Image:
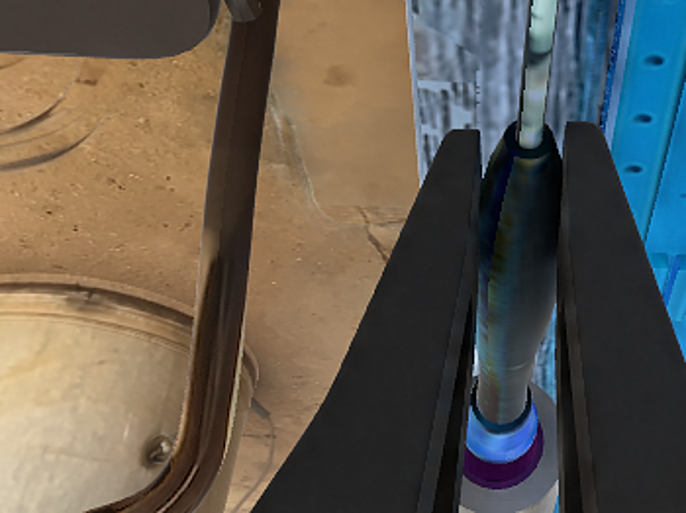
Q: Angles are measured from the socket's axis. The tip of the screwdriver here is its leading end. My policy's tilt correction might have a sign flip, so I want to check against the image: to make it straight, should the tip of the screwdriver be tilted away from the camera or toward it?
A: The tip should be tilted toward the camera.
